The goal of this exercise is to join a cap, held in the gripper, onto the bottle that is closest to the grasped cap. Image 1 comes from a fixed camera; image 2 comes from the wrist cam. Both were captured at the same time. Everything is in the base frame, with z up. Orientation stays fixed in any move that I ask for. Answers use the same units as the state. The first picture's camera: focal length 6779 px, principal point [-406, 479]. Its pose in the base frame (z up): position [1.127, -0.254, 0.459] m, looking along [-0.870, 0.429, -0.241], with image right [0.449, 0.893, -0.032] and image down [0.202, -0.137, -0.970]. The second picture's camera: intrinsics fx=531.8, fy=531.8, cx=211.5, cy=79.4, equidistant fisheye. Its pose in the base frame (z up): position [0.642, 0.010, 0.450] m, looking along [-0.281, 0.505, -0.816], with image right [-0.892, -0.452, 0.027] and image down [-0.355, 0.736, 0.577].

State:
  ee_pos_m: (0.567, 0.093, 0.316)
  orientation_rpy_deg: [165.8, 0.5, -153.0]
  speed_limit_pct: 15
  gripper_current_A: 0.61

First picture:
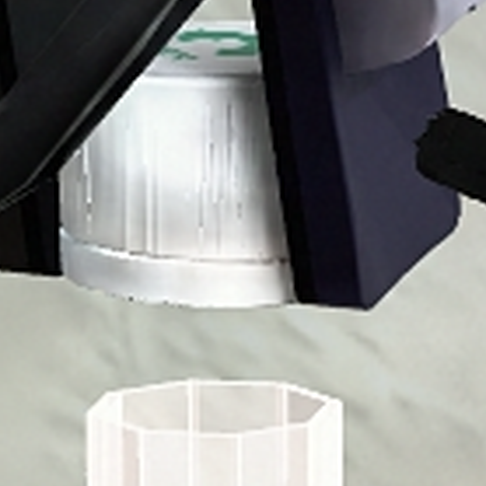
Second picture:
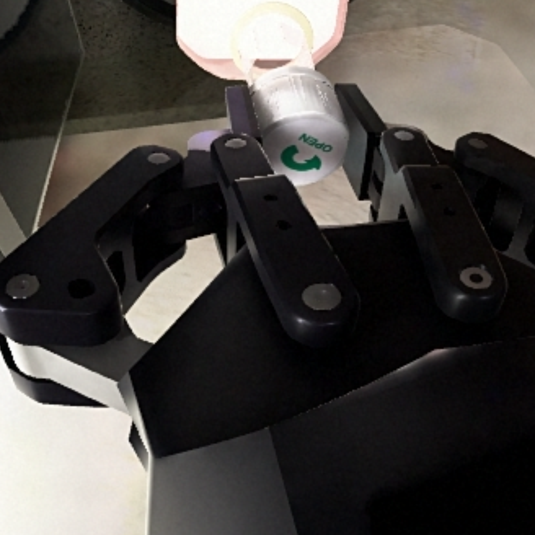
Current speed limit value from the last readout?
15%
